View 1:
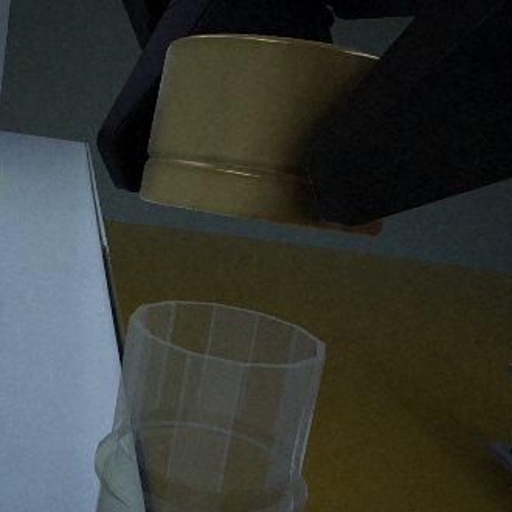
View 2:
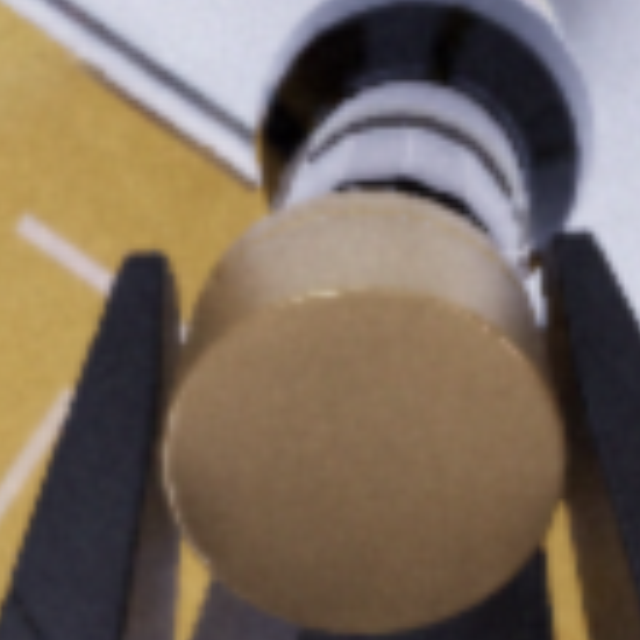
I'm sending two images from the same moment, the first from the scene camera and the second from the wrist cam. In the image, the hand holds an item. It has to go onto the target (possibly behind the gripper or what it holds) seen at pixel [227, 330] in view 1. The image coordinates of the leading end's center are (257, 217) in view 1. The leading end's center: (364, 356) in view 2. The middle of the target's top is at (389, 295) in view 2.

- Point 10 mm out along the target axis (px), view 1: (238, 271)
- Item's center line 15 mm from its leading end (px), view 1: (273, 120)
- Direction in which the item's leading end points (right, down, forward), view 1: [-0.15, 0.98, 0.12]
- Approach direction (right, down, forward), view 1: [-0.14, 0.96, 0.25]
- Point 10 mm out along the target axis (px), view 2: (384, 324)
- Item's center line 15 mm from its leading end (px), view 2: (369, 427)
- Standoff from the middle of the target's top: 19.3 mm
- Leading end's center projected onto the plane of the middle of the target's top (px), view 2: (375, 296)
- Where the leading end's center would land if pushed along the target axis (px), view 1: (235, 333)
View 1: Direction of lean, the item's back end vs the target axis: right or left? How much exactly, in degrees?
1 degree left
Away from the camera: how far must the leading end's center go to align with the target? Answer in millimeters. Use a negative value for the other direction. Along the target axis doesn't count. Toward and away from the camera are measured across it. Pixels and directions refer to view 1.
0.9
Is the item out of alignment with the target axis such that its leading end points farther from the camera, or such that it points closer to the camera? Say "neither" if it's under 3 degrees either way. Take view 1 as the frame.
Closer
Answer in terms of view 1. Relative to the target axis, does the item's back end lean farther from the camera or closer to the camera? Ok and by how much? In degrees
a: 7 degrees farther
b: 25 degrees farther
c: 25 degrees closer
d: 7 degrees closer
a
